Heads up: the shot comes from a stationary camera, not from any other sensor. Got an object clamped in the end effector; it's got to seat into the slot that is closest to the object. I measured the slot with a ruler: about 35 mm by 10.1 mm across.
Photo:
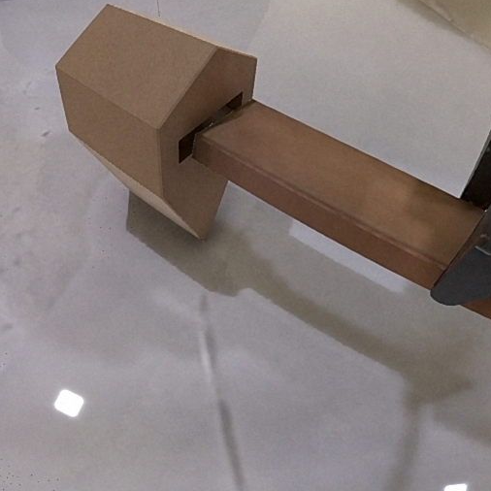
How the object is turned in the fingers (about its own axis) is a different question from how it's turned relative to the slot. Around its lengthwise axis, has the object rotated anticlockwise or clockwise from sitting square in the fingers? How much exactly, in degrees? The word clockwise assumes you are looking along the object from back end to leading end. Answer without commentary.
Clockwise, 9 degrees
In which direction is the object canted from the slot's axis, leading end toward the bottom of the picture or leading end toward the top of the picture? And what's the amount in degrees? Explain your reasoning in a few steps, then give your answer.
Leading end at (222, 124)
50 mm back along its center line: (359, 196)
If it were straight, that would be at (360, 193)
The difference has a component of 2.8 px toward the bottom of the picture
At about 3.44 px/mm, that's 2.8 / 3.44 = 0.8 mm
Its back end leans asin(0.8 / 50) = 1° that way, so its leading end points toward the top of the picture
So: Up, 1 degree
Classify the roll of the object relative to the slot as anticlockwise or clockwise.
Clockwise
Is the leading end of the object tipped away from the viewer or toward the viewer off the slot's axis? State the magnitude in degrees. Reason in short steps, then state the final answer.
If it were straight, the object would be seen about 65° from end-on
It's seen about 64° from end-on
Its back end leans 65 - 64 = 1° toward the viewer, so its leading end points away from the viewer
So: Away, 1 degree
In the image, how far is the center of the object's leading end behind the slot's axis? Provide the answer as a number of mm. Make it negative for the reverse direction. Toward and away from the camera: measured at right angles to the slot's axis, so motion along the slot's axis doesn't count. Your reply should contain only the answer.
0.4
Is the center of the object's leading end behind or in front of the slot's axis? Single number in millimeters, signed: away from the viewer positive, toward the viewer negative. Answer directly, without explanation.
0.4
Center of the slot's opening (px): (213, 125)
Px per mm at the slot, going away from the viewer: 1.3
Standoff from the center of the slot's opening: 2.8 mm
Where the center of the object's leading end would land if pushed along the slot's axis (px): (215, 121)
